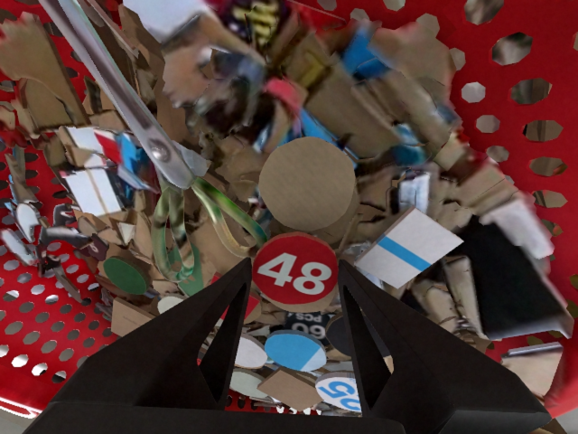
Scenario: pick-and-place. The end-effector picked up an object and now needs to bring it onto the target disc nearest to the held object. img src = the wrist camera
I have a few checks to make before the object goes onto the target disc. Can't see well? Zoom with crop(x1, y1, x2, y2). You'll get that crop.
crop(240, 160, 450, 370)
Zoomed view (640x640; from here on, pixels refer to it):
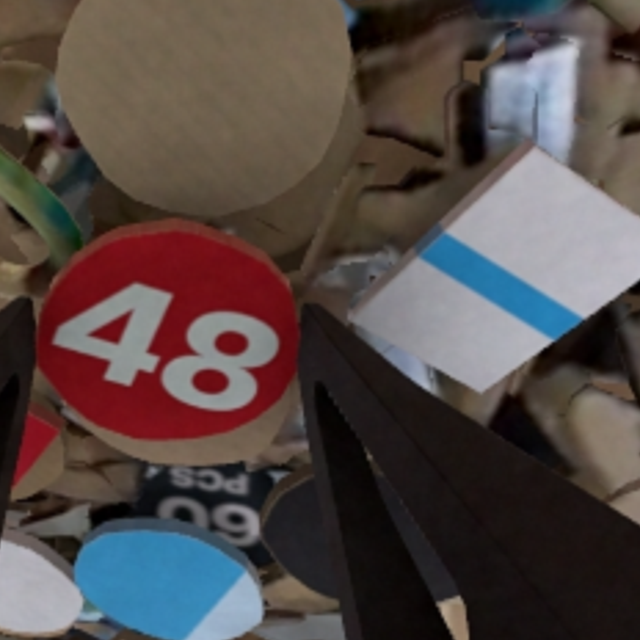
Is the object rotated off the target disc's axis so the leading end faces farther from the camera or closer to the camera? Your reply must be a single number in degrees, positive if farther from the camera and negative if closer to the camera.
2
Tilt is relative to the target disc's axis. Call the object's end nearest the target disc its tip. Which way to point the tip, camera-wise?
Toward the camera.
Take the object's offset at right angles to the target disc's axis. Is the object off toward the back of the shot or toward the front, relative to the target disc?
Toward the front
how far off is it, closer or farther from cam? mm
closer, 22 mm
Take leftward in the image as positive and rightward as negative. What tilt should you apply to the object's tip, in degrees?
-9°
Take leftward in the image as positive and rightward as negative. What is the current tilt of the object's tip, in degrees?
9°
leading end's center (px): [165, 334]
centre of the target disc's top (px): [168, 382]
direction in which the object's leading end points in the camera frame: [0.03, -0.44, 0.90]
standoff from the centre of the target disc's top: 8 mm
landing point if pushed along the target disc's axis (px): [171, 310]
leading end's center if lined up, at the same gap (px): [163, 408]
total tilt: 9°
